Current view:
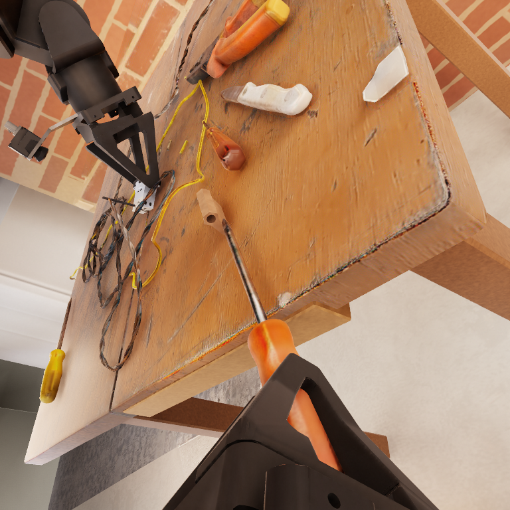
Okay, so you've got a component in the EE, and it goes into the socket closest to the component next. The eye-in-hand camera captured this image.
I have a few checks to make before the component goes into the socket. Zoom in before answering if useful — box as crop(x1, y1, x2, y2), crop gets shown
crop(180, 160, 280, 260)
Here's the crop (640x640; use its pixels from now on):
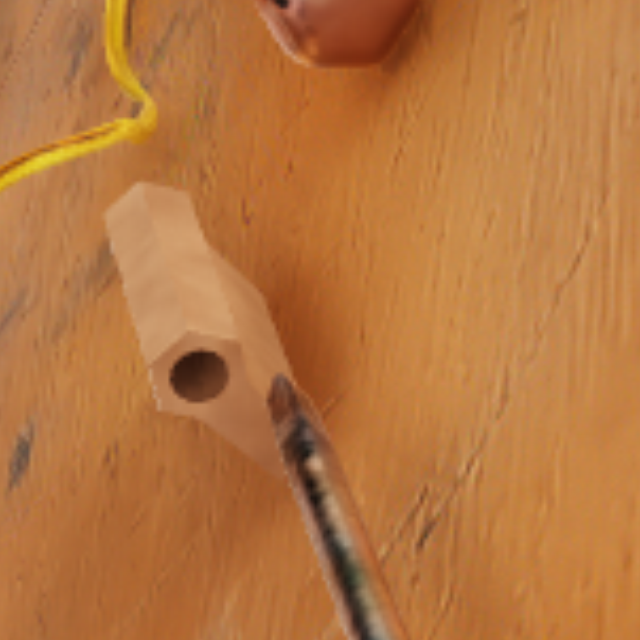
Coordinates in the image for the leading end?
(279, 376)
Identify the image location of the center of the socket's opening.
(199, 376)
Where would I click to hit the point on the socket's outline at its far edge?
(208, 400)
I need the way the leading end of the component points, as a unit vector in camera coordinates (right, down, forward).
[-0.25, -0.57, 0.78]
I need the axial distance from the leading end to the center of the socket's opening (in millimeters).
10.9
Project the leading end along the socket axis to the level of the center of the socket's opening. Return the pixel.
(260, 326)
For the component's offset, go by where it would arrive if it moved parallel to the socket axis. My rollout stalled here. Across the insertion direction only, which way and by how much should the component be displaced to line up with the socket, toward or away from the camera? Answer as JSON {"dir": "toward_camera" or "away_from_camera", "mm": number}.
{"dir": "away_from_camera", "mm": 3.4}
